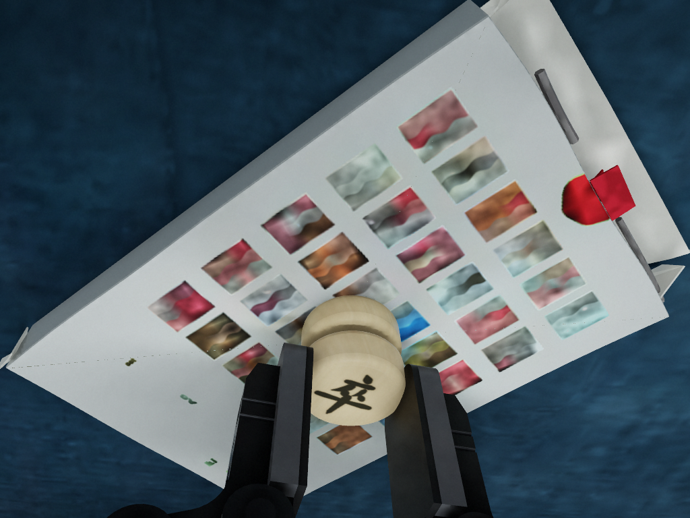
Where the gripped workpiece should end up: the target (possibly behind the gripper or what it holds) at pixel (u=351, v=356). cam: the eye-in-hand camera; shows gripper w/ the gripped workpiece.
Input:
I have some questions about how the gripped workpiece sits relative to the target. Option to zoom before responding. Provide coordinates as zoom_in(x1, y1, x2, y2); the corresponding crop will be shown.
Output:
zoom_in(290, 280, 450, 440)
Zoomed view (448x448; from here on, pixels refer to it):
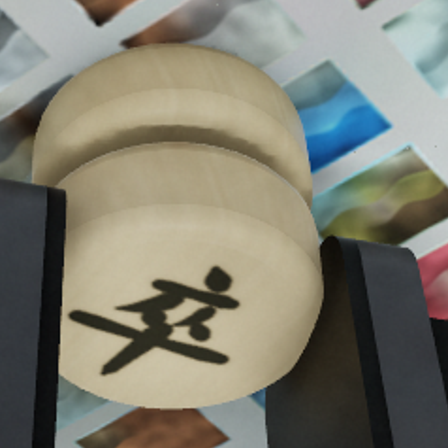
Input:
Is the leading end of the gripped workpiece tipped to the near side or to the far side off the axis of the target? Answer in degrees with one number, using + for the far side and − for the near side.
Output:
-5
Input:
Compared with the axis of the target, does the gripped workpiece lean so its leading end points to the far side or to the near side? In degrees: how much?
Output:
near side, 5°
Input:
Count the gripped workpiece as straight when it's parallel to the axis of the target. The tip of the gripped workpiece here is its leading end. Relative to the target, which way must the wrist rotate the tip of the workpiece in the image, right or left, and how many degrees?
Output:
Left, 2 degrees
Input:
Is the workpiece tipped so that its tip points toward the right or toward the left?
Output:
Its tip points toward the right.
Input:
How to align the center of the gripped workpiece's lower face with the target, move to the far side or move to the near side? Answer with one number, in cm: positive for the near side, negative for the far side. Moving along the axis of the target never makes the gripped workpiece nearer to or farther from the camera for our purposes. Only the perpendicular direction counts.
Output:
+0.1
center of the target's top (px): (172, 215)
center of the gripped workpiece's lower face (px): (172, 235)
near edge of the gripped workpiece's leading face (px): (166, 133)
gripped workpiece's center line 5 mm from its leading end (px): (173, 279)
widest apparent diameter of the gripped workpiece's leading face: 286 px
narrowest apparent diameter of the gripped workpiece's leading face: 193 px
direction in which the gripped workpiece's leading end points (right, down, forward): [-0.01, -0.62, 0.78]
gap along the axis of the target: 0.2 cm
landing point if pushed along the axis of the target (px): (171, 219)
